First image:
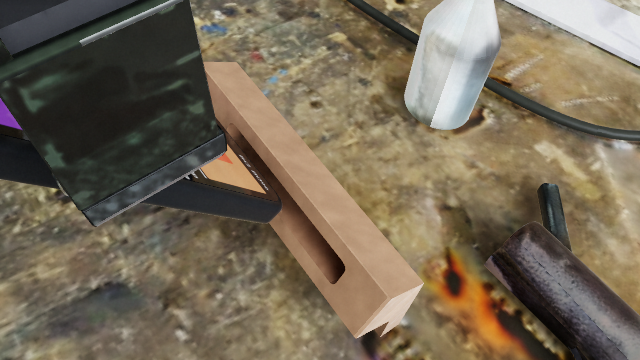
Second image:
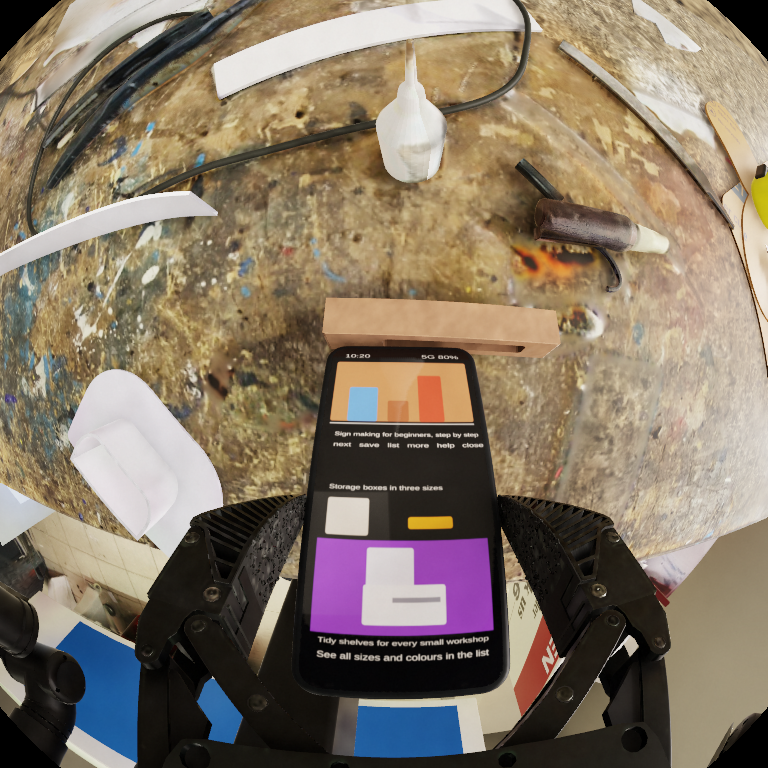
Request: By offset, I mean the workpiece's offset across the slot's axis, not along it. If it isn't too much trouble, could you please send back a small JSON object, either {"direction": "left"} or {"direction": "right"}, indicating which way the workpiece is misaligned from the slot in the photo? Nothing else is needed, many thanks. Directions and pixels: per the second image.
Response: {"direction": "left"}

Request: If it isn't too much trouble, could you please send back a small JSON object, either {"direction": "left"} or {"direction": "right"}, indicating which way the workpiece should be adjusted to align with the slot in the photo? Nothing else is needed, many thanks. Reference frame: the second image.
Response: {"direction": "right"}

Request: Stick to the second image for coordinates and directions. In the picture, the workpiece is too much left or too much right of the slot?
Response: Too much left

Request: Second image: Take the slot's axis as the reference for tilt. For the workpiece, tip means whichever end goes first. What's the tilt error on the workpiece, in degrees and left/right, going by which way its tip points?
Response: 4° left

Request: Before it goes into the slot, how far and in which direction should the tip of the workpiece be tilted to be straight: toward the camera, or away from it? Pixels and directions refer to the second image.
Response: 24° toward the camera

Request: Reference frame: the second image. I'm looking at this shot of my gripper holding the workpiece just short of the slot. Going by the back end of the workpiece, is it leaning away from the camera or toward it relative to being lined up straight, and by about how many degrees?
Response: Toward the camera, 24°
